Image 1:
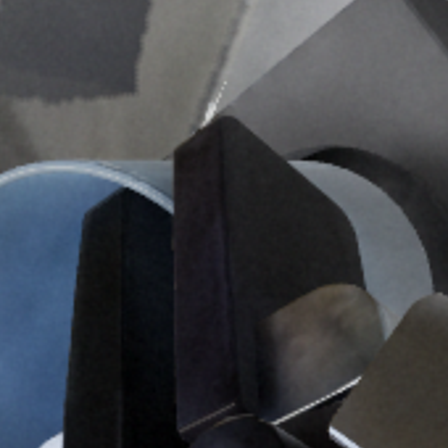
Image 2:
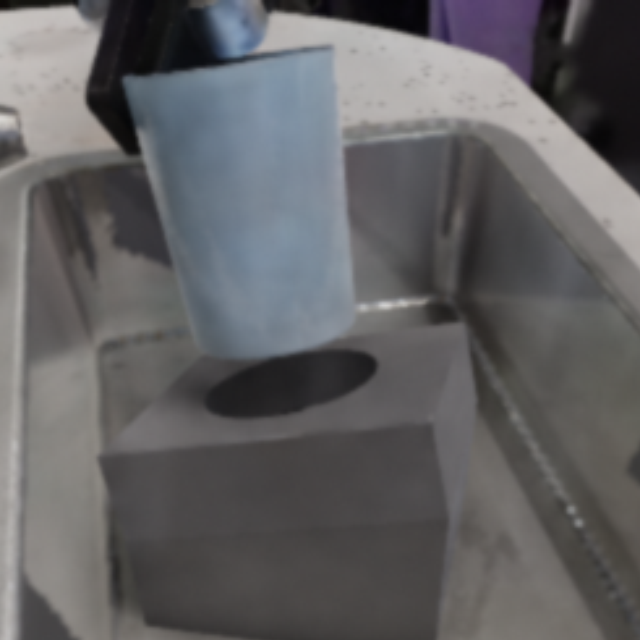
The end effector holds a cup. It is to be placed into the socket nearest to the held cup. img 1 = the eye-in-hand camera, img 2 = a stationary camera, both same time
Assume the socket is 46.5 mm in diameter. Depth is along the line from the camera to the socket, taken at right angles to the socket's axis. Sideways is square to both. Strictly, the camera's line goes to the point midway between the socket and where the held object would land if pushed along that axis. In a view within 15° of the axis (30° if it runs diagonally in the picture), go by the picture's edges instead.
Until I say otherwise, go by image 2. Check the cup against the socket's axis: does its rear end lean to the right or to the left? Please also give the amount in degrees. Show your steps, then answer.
Leading end at (276, 331)
50 mm back along its center line: (240, 129)
If it were straight, that would be at (227, 131)
The difference has a component of 13.4 px to the right
At about 4.25 px/mm, that's 13.4 / 4.25 = 3.2 mm
Its rear end leans asin(3.2 / 50) = 4° that way, so its leading end points to the left
Answer: 4° right
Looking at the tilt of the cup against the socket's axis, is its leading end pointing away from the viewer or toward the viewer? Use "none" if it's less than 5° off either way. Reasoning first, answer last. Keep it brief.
If it were straight, the cup would be seen about 75° from end-on
It's seen about 72° from end-on
Its rear end leans 75 - 72 = 3° toward the viewer, so its leading end points away from the viewer
Answer: none
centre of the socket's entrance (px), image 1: (330, 283)
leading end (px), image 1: (308, 292)
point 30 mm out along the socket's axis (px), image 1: (267, 310)
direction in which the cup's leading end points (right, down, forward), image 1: [0.40, -0.08, 0.92]
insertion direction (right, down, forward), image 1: [0.33, -0.05, 0.94]
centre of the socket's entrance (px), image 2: (290, 381)
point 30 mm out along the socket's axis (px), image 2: (263, 270)
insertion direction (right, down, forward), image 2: [0.20, 0.91, 0.37]
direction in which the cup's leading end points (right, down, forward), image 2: [0.13, 0.90, 0.41]
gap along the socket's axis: 13.9 mm
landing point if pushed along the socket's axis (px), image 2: (288, 381)
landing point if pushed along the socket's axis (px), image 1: (334, 281)
